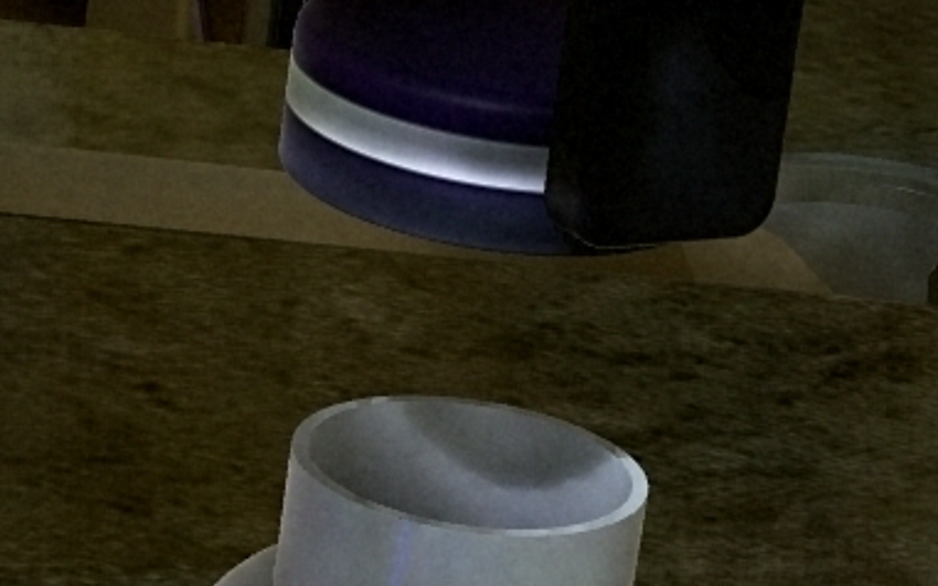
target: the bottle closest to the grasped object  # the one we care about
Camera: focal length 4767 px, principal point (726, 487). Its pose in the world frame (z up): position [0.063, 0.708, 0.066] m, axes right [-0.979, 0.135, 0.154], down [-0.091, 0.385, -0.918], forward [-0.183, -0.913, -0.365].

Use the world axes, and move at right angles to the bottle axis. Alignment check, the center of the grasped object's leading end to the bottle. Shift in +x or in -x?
-x
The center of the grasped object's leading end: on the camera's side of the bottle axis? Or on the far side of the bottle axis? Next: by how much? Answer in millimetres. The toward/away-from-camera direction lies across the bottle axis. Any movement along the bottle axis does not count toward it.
Camera's side, 1.2 mm
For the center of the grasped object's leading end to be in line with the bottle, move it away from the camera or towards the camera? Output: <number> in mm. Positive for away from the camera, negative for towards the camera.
+1.2
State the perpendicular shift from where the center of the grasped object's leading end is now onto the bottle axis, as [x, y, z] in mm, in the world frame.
[-1.7, -1.0, 0.0]
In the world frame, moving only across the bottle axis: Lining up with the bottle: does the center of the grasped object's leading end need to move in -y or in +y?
-y
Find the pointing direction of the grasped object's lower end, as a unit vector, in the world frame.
[-0.01, 0.00, -1.00]
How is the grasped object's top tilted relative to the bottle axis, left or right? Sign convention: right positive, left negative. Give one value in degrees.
0
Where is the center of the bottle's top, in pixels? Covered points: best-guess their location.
(470, 463)
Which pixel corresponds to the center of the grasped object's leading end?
(494, 182)
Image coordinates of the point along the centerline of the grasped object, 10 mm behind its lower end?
(509, 79)
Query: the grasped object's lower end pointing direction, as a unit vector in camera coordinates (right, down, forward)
[-0.15, 0.92, 0.37]
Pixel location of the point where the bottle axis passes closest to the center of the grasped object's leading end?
(512, 180)
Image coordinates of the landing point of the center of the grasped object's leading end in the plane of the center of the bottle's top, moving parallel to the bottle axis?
(453, 465)
